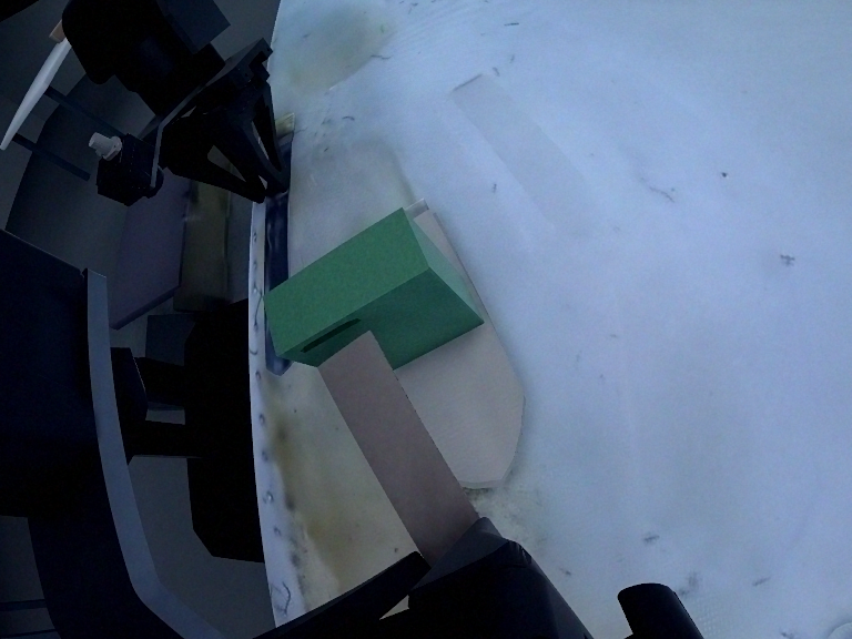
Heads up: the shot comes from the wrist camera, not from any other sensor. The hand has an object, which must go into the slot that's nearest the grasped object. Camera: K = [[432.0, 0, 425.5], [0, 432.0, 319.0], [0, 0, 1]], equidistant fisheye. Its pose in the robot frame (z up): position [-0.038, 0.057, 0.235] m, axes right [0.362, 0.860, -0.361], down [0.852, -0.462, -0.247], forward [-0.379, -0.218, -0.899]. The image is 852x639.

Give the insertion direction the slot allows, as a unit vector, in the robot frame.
[-1.00, 0.00, 0.00]
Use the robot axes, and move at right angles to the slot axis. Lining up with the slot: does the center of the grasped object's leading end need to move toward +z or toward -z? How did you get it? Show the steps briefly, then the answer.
Move to the right ≈ -3.5 mm, along [0.00, 0.89, -0.45]
Move further from the camera ≈ 6.2 mm, along [0.00, -0.45, -0.89]
z: -3.5 × -0.45 + 6.2 × -0.89 = -3.9 mm
Final answer: -z
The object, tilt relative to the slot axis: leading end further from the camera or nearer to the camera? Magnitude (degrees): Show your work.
If it were straight, the object would be seen about 68° from end-on
It's seen about 70° from end-on
Its back end leans 70 - 68 = 2° further from the camera, so its leading end points nearer to the camera
Final answer: Nearer, 2 deg
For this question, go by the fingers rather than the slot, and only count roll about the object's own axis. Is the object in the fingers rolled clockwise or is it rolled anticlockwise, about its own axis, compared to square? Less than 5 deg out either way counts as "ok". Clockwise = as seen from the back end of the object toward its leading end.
ok
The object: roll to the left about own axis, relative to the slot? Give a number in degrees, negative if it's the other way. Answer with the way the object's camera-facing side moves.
-1
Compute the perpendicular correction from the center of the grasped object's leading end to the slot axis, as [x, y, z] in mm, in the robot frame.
[0.0, -5.9, -3.9]
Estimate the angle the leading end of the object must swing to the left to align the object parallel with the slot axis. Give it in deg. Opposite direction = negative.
-9
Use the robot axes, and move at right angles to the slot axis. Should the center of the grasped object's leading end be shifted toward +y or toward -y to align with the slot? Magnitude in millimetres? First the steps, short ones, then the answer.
Move to the right ≈ -3.5 mm, along [0.00, 0.89, -0.45]
Move further from the camera ≈ 6.2 mm, along [0.00, -0.45, -0.89]
y: -3.5 × 0.89 + 6.2 × -0.45 = -5.9 mm
Final answer: -y, 5.9 mm
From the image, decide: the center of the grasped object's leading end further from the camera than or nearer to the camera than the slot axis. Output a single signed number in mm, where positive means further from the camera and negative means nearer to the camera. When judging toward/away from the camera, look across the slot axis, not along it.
-6.2
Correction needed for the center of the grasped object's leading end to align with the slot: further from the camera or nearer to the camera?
Further
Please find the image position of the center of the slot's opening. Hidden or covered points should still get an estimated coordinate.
(328, 335)
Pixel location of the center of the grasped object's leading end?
(342, 349)
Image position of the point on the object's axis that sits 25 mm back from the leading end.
(375, 409)
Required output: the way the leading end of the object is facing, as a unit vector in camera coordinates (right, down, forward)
[-0.50, -0.81, 0.30]
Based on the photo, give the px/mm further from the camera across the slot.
1.1
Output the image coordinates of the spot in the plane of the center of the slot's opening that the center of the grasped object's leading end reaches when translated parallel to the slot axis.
(335, 326)
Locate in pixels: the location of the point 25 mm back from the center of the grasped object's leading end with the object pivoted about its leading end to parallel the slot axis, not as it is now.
(364, 413)
